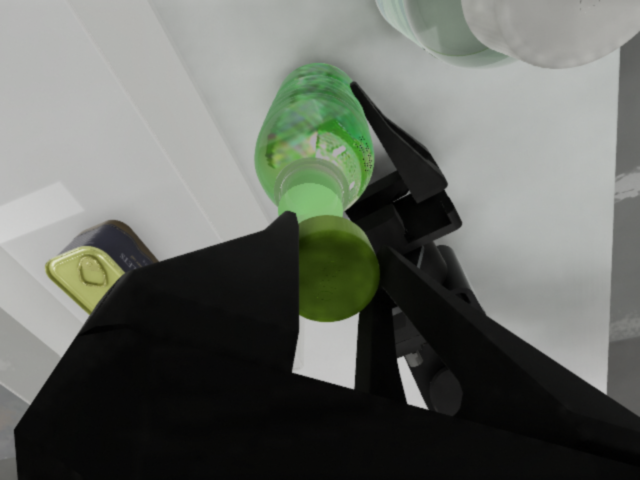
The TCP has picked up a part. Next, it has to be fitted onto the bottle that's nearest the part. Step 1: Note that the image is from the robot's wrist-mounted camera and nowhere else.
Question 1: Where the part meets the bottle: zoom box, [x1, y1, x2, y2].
[230, 130, 440, 340]
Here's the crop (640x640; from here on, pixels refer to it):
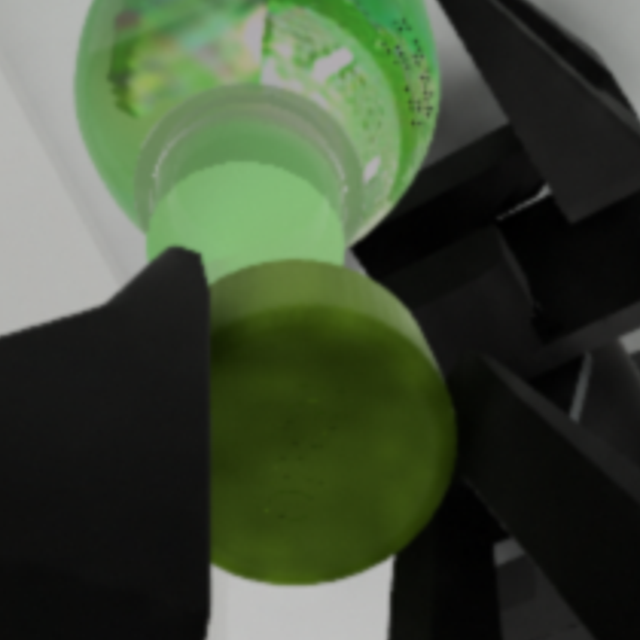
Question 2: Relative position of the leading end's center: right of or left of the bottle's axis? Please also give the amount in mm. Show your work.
Leading end at [291, 397], bottle at [245, 252]
Gap along the axis ≈ 32.9 mm
Pushed straight on, it lands at [294, 239]
Its miss has a component of 48.5 px right
Scale that way ≈ 7.77 px/mm
Offset = 48.5 / 7.77 = 6.2 mm
So: Right, 6.2 mm
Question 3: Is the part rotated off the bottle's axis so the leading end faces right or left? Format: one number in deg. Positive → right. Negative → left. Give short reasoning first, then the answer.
Leading end at [291, 397]
10 mm back along its center line: [300, 441]
If it were straight, that would be at [290, 460]
The difference has a component of 8.9 px right
At about 10.35 px/mm, that's 8.9 / 10.35 = 0.9 mm
Its back end leans asin(0.9 / 10) = 5° that way, so its leading end points left
So: -5
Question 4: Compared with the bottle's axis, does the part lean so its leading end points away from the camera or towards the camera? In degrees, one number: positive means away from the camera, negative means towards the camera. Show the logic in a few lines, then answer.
Leading end at [291, 397]
10 mm back along its center line: [300, 441]
If it were straight, that would be at [290, 460]
The difference has a component of 17.7 px towards the camera
At about 7.91 px/mm, that's 17.7 / 7.91 = 2.2 mm
Its back end leans asin(2.2 / 10) = 13° that way, so its leading end points away from the camera
So: 13
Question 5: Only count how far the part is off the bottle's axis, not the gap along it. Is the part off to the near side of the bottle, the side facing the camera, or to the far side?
near
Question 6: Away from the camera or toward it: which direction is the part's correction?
Away from the camera.
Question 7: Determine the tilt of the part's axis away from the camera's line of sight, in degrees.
26°
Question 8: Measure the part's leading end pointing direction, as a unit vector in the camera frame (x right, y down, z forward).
[-0.07, -0.38, 0.92]
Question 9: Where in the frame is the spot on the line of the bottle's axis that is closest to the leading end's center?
[230, 411]
